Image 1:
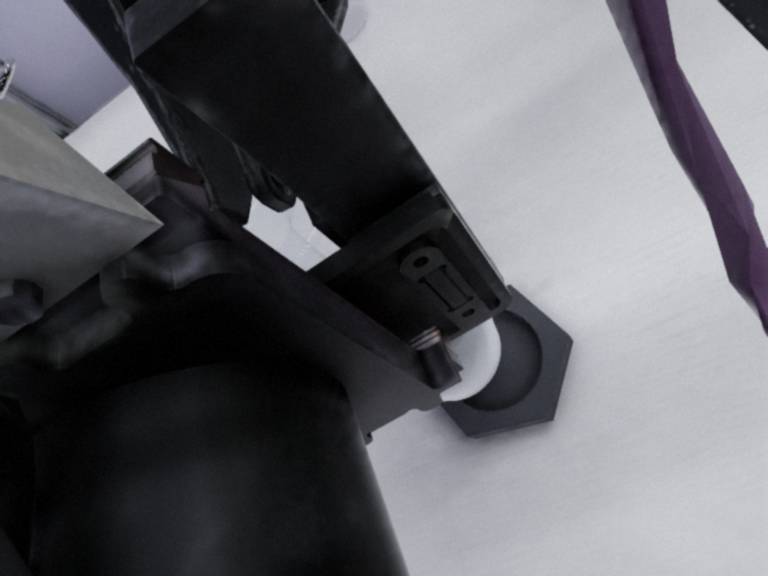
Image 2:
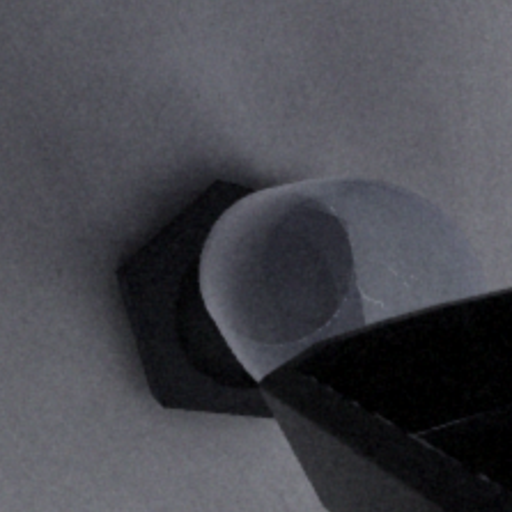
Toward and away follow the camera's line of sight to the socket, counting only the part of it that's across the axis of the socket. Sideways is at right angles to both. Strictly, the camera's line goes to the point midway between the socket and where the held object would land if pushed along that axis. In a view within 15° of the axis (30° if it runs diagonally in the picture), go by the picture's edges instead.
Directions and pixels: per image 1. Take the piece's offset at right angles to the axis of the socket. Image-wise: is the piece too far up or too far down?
Too far up

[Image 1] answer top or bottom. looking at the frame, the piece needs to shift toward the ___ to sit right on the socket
bottom

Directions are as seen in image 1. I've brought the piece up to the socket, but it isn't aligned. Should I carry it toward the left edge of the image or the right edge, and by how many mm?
The right edge, 18.5 mm

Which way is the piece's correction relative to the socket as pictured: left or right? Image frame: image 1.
Right

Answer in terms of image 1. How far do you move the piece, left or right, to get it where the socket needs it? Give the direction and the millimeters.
18.5 mm right
